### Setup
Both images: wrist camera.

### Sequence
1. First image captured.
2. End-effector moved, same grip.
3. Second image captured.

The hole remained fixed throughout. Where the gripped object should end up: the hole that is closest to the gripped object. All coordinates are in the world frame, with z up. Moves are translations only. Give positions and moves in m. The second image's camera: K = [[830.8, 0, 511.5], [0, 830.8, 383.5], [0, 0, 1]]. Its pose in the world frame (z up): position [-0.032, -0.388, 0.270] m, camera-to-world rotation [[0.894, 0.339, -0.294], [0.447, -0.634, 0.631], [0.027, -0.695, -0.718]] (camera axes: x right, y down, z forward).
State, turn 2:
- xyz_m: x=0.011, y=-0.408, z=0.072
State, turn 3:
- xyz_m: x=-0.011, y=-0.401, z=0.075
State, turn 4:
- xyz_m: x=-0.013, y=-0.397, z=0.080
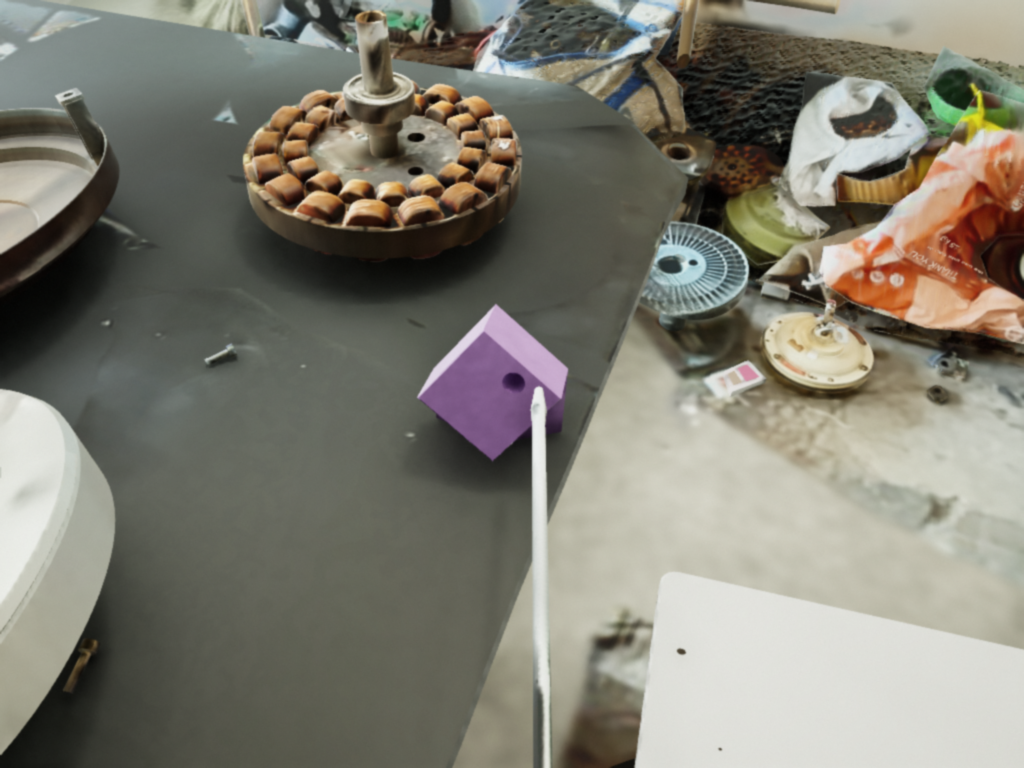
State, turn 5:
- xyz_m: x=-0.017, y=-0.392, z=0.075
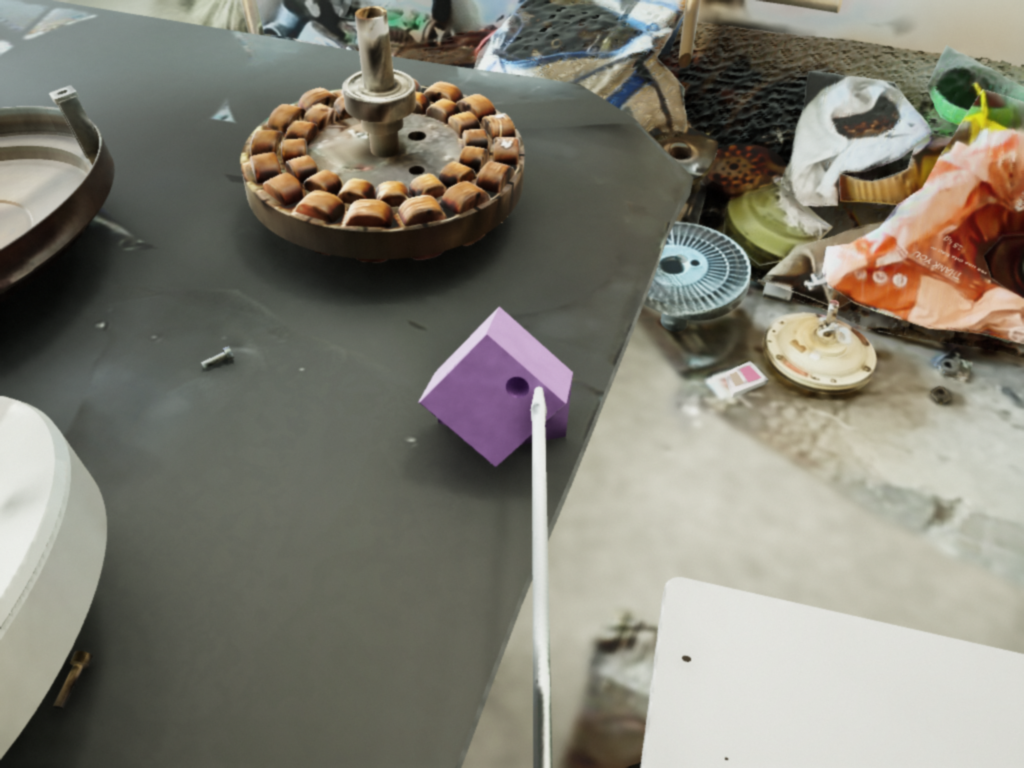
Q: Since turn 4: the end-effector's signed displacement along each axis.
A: x=-0.004, y=0.005, z=-0.005
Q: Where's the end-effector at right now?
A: x=-0.017, y=-0.392, z=0.075
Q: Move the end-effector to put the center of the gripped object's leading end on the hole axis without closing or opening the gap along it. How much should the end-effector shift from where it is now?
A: x=-0.008, y=-0.003, z=-0.001
